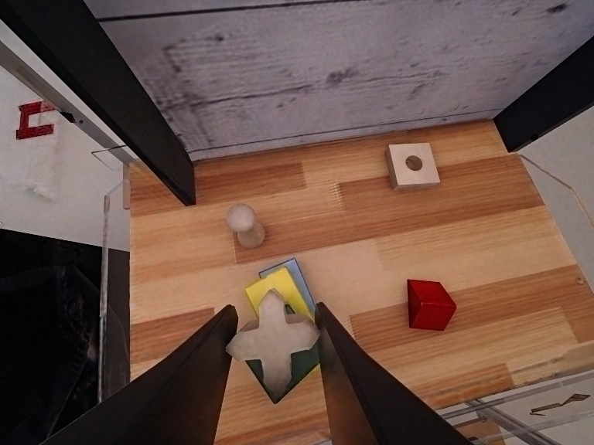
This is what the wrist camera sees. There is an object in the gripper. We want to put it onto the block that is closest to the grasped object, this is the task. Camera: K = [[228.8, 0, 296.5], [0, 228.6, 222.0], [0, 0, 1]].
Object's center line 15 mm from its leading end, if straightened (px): (275, 333)

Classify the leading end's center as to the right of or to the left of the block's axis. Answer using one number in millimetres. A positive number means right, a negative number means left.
-2

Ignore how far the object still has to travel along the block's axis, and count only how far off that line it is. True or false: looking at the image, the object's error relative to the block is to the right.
False

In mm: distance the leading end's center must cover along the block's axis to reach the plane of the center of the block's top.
Hard to tell from nearly end-on: roughly 0 to 3 mm. A side view would help.

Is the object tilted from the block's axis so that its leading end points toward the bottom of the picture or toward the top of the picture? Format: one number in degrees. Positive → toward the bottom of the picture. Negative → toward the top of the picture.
-2

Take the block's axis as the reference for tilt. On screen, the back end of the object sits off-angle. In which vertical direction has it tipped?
Down
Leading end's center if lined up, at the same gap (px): (281, 352)
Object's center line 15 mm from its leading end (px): (275, 334)

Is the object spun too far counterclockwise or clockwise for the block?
Counterclockwise

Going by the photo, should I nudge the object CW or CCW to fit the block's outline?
Nudge it 15° CW.

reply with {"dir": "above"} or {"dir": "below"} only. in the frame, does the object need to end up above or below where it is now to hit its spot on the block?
{"dir": "below"}
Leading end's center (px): (276, 327)
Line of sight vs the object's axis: 10°
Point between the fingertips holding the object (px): (273, 309)
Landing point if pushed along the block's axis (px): (277, 326)
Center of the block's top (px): (281, 351)
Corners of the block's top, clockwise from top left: (234, 347), (287, 302), (328, 356), (274, 407)
